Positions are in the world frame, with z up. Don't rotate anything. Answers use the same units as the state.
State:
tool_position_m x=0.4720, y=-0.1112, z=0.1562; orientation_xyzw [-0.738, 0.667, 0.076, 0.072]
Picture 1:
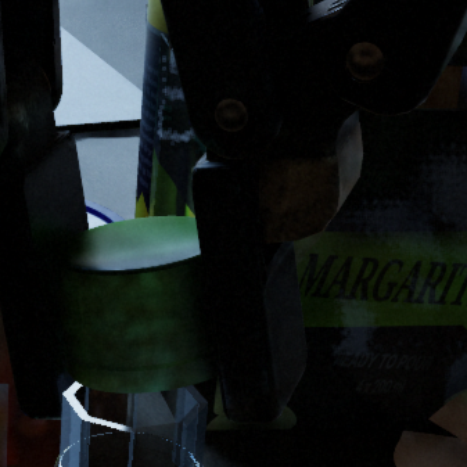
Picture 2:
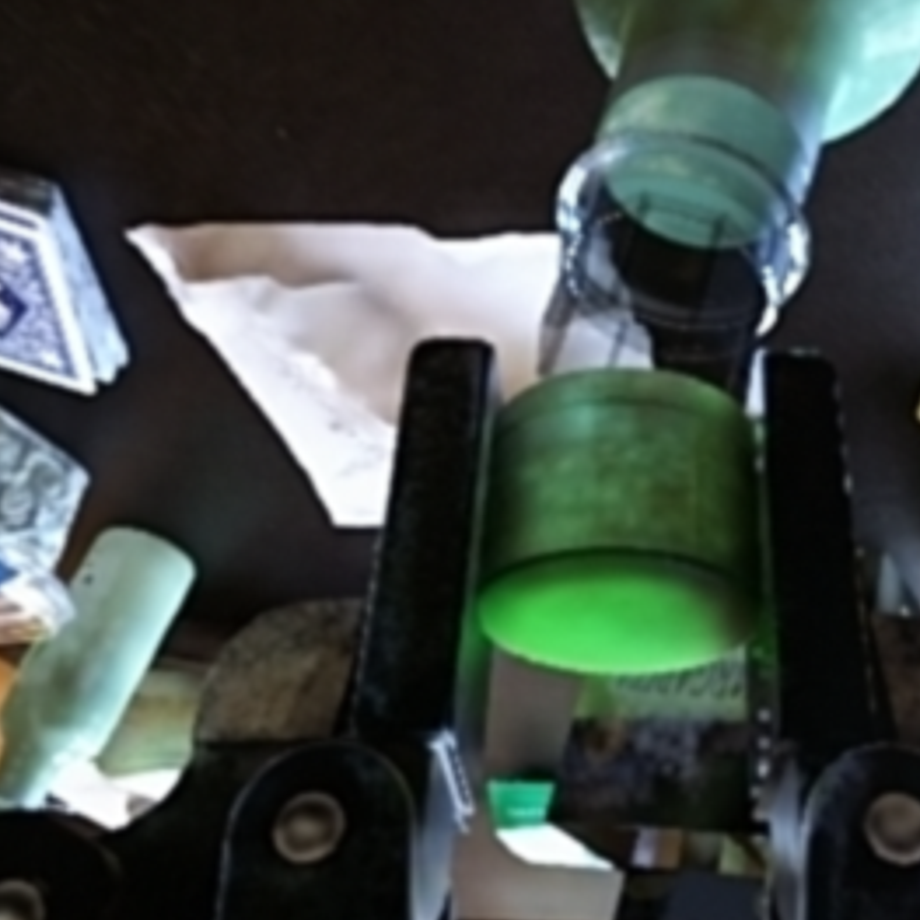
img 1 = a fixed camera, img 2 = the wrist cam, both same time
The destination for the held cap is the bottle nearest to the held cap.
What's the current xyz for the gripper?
x=0.4720, y=-0.1112, z=0.1562
